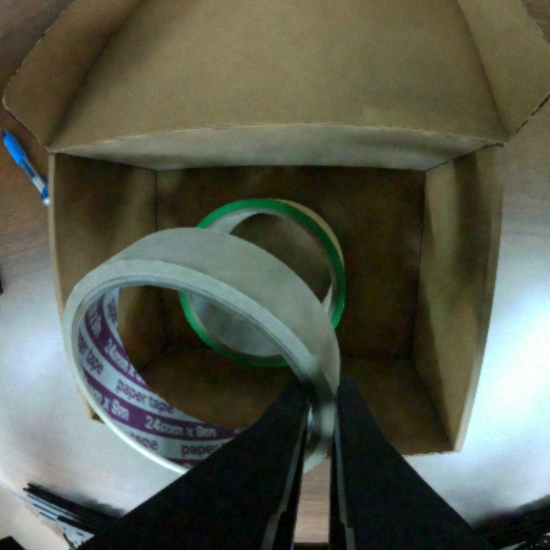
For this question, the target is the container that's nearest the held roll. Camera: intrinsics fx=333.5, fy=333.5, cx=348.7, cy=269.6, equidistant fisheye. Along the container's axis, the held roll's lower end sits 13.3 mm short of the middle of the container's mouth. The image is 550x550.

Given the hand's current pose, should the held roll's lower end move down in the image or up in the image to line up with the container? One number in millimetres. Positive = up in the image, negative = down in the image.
10.8
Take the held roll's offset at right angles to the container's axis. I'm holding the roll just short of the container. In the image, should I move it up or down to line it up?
up
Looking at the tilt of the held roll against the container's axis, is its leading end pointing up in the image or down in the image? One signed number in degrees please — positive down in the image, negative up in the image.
-12
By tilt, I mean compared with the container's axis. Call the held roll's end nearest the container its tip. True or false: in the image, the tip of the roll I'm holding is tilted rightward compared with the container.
True
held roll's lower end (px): (209, 355)
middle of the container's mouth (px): (237, 313)
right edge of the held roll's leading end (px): (340, 361)
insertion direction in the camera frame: [-0.04, -0.20, 0.98]
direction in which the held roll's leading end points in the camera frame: [0.00, -0.39, 0.92]
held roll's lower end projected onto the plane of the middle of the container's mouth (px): (221, 340)
